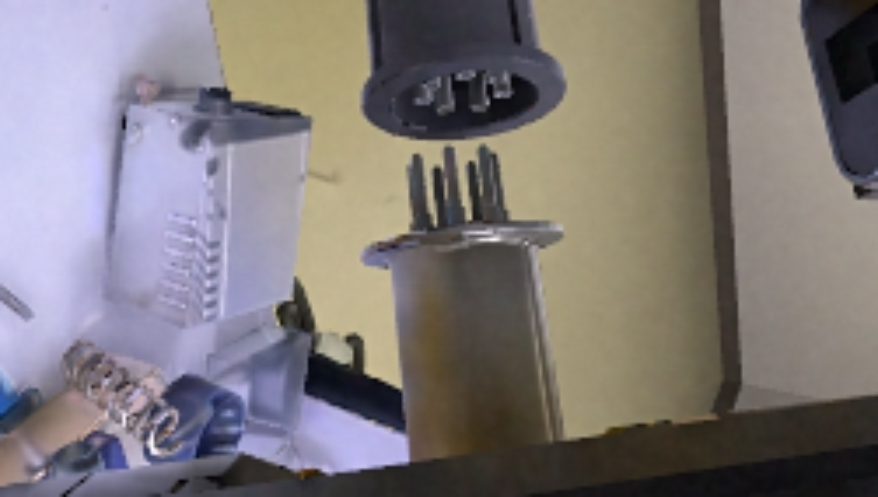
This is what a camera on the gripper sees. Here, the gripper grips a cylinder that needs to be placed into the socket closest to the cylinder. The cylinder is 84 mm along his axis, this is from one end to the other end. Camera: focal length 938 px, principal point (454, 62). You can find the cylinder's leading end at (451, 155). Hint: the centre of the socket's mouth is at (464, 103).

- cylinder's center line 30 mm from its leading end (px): (477, 369)
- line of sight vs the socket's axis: 67 degrees
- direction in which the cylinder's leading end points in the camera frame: [-0.12, -0.94, 0.33]
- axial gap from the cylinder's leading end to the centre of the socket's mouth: 6.5 mm
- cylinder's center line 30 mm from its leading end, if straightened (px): (472, 368)
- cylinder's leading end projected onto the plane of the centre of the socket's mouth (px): (447, 114)
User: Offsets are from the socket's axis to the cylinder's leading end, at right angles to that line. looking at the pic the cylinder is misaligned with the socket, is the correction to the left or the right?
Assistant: to the right
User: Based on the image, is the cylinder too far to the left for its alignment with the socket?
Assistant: Yes
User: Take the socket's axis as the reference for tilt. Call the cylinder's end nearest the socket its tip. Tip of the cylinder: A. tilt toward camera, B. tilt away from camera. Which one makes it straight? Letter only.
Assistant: B
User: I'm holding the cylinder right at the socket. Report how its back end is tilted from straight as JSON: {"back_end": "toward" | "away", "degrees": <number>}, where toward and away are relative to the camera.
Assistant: {"back_end": "away", "degrees": 6}
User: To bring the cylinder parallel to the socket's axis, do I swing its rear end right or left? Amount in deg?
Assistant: left, 1 degree
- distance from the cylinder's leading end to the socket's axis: 4.6 mm
